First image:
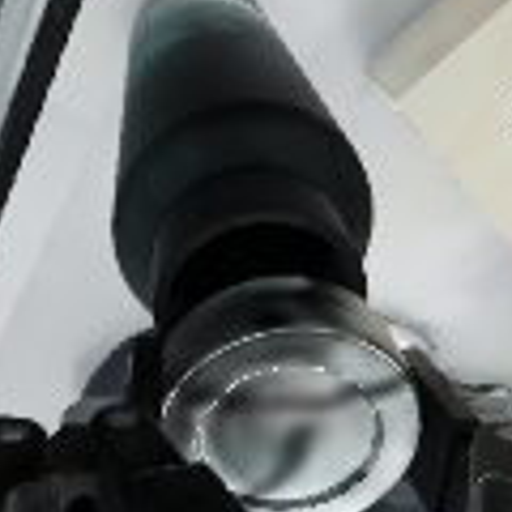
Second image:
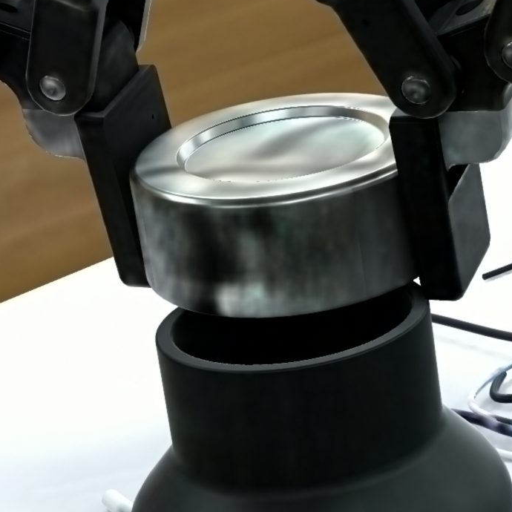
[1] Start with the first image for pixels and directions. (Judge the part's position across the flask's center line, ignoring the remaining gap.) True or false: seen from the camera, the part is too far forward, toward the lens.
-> False
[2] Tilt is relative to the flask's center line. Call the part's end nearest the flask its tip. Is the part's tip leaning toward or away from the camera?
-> It's leaning away from the camera.
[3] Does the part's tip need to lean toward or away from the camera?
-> It needs to lean toward the camera.
